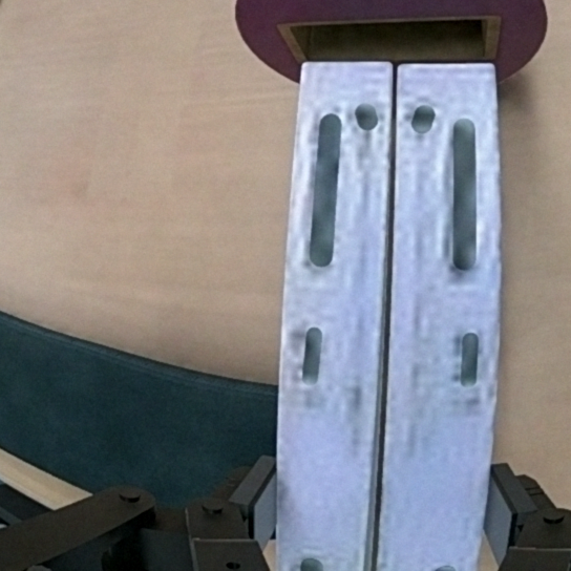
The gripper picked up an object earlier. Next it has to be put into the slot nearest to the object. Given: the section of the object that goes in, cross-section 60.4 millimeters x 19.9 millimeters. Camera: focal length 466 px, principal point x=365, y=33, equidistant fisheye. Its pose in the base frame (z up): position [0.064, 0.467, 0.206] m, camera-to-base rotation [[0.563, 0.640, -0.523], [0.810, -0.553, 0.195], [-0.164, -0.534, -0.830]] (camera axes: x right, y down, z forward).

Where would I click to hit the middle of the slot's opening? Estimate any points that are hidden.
x=390, y=42

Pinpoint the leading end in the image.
x=398, y=72

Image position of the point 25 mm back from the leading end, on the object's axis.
x=397, y=147

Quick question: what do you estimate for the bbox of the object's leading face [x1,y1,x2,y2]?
[303, 58, 495, 84]

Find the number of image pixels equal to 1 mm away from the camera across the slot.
1.5

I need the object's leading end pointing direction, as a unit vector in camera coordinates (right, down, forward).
[0.04, -0.89, 0.45]

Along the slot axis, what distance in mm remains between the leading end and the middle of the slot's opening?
11.8 mm

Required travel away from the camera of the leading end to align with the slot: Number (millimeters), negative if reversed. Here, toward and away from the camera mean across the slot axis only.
0.4

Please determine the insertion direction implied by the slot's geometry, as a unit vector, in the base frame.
[-0.78, 0.62, 0.00]

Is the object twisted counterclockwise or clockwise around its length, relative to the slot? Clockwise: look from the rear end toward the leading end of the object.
Clockwise

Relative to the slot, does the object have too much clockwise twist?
Yes.

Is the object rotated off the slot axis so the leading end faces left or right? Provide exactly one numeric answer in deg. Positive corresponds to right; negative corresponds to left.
-1

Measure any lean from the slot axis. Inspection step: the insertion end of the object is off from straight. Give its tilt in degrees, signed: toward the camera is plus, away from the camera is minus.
6°

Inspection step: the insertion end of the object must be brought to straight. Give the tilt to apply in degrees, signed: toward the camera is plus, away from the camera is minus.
-6°

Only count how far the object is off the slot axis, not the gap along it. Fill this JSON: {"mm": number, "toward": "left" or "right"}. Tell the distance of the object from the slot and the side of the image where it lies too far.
{"mm": 3.3, "toward": "right"}

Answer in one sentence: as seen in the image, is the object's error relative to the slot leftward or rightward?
Its error is rightward.
